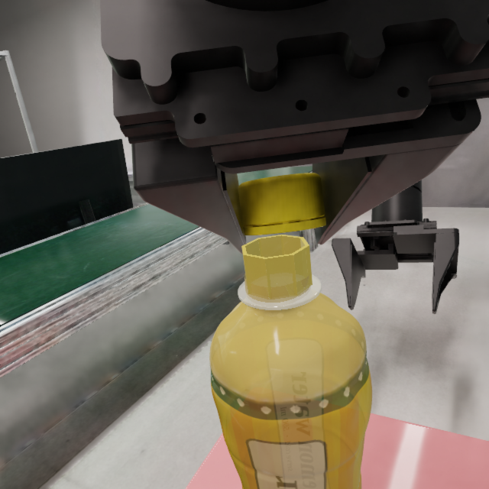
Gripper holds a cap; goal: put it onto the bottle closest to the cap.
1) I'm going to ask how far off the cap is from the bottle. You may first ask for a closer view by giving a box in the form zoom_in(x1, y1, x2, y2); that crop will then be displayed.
zoom_in(220, 160, 390, 330)
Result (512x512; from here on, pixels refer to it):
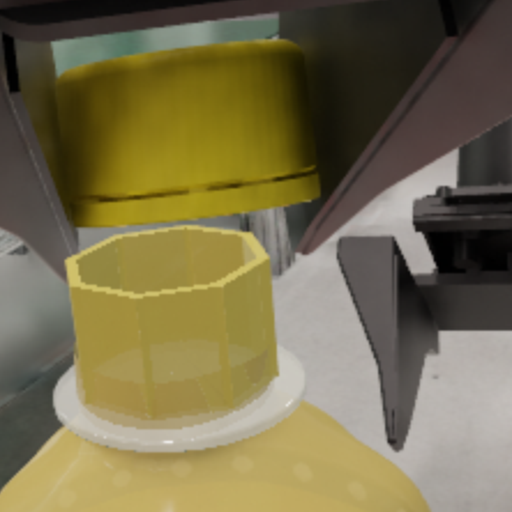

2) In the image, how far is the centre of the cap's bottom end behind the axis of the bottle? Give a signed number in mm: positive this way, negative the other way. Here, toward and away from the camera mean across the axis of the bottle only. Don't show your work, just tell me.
+4.5

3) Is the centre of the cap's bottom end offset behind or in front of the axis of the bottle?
behind

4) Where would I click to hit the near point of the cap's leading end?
(196, 219)

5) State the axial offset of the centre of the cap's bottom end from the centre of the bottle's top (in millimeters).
4.5

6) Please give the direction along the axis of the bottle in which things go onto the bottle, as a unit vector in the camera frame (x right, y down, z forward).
[0.13, 0.94, 0.32]

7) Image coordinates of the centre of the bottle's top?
(164, 258)

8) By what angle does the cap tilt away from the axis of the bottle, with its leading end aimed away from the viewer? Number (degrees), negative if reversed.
-14

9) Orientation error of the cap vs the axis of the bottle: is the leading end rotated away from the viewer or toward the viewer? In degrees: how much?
14° toward

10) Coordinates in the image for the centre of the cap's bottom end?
(194, 210)

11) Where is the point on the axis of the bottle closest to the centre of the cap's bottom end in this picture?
(160, 224)
